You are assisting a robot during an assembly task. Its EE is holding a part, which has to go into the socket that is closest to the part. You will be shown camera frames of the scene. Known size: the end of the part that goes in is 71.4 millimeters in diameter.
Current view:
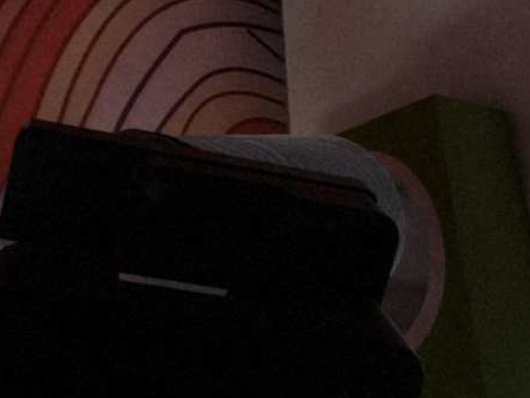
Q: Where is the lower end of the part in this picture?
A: (330, 212)

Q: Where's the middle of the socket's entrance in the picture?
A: (364, 252)

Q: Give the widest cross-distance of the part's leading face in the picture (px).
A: 166

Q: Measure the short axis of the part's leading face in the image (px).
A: 131

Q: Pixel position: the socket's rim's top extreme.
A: (367, 166)

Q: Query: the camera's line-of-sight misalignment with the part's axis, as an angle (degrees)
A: 34

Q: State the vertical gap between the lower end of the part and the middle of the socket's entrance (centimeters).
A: 1.91

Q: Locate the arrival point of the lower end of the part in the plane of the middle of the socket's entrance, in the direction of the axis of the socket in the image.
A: (366, 218)

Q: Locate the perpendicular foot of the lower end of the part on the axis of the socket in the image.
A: (328, 247)

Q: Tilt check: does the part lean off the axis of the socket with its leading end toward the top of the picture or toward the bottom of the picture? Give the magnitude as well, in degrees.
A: 13° up

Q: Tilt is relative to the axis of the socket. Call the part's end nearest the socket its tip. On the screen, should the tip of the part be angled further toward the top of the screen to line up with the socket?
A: No

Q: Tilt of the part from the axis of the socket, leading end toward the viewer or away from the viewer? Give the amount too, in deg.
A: 20° away

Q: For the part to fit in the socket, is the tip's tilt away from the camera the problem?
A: Yes
